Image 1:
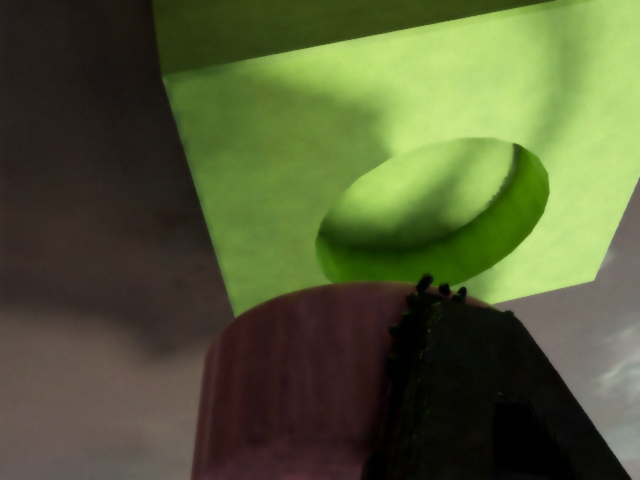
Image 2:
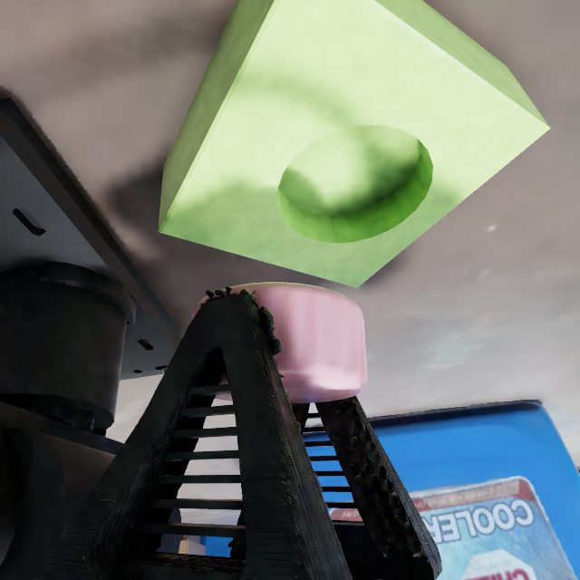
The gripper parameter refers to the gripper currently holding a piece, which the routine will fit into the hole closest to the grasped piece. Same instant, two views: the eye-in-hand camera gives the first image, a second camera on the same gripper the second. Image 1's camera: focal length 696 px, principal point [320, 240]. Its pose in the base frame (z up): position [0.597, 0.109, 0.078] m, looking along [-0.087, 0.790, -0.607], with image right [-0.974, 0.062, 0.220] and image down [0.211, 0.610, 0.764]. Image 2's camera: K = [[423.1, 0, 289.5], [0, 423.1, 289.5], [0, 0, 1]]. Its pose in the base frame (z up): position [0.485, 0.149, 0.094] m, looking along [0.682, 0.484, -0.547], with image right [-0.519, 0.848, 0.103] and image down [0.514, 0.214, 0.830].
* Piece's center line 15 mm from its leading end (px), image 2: [277, 358]
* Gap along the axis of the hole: 39 mm
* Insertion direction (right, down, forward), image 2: [-0.10, -0.83, 0.55]
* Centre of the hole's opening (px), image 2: [354, 192]
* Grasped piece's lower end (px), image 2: [278, 312]
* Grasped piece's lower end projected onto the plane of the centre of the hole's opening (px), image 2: [269, 221]
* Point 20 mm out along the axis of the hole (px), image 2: [365, 235]
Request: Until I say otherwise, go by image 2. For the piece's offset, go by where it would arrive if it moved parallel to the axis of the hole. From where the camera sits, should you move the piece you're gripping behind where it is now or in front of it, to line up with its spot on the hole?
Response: In front
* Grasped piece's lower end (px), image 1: [366, 361]
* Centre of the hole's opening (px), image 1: [433, 228]
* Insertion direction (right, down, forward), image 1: [-0.22, -0.76, 0.61]
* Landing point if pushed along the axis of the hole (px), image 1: [316, 192]
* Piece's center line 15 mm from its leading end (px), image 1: [370, 449]
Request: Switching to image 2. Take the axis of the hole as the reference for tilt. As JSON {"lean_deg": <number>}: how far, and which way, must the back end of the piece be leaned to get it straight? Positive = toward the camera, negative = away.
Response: {"lean_deg": 10}
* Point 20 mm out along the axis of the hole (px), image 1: [463, 299]
